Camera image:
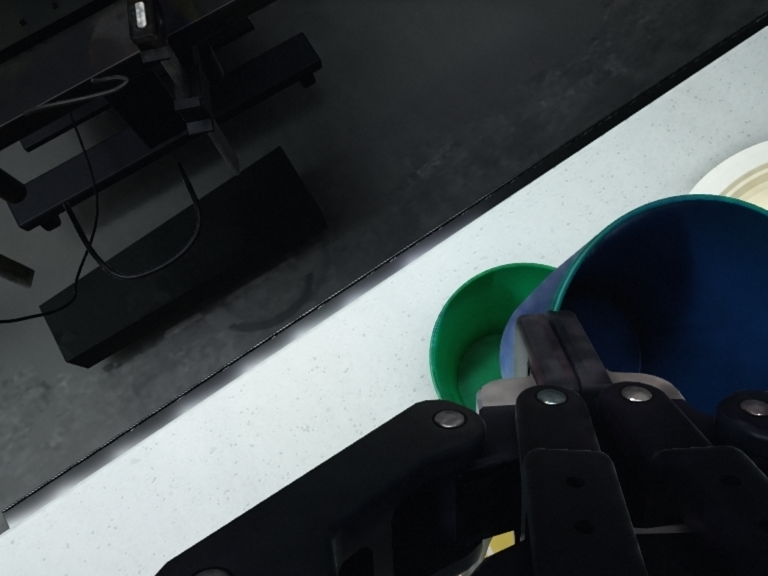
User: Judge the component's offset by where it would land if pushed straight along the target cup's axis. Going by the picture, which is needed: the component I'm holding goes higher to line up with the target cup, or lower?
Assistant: higher
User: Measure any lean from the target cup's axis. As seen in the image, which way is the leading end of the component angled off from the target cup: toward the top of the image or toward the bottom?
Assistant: top
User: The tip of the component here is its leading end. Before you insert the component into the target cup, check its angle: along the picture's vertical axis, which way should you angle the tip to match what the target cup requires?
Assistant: Down
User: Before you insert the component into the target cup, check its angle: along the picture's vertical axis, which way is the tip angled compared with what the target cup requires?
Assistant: Up
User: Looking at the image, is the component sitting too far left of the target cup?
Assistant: No
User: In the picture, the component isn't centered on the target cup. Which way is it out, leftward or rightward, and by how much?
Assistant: Rightward, 8.6 mm
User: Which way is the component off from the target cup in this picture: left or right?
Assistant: right
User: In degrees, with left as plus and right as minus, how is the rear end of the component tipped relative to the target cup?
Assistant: -10°
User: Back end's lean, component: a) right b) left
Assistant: a
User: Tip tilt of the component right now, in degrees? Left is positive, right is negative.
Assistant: +10°
